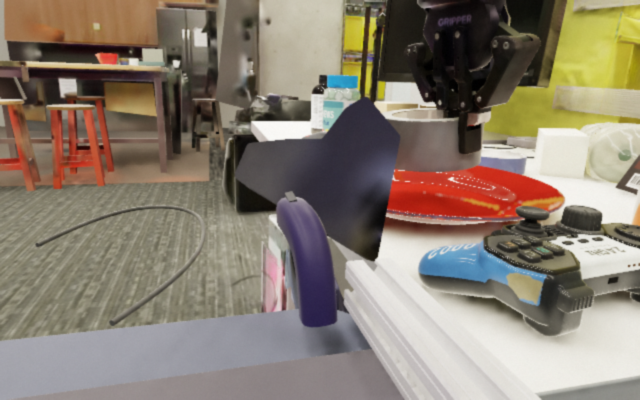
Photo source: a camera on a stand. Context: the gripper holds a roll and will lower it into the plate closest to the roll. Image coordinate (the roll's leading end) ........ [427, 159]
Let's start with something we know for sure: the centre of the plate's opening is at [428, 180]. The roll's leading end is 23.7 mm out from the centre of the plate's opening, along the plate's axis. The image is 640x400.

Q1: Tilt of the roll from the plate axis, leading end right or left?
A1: Right
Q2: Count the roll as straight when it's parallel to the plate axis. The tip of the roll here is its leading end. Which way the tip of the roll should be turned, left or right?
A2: It should be turned to the left.
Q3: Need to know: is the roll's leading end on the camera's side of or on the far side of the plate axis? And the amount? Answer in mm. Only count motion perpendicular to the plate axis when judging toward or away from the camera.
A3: Can't tell exactly from this view: probably between 19 mm to the camera's side and 2 mm to the far side. I'd look again from closer, or from another side.
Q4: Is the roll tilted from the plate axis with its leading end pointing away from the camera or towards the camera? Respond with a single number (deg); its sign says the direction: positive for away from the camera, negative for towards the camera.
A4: 3.6
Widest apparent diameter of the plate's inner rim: 250 px
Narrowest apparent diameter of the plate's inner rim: 52 px
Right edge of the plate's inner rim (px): [557, 191]
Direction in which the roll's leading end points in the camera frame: [0.05, 0.95, 0.31]
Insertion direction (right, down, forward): [-0.03, 0.96, 0.27]
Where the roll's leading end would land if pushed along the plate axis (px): [425, 182]
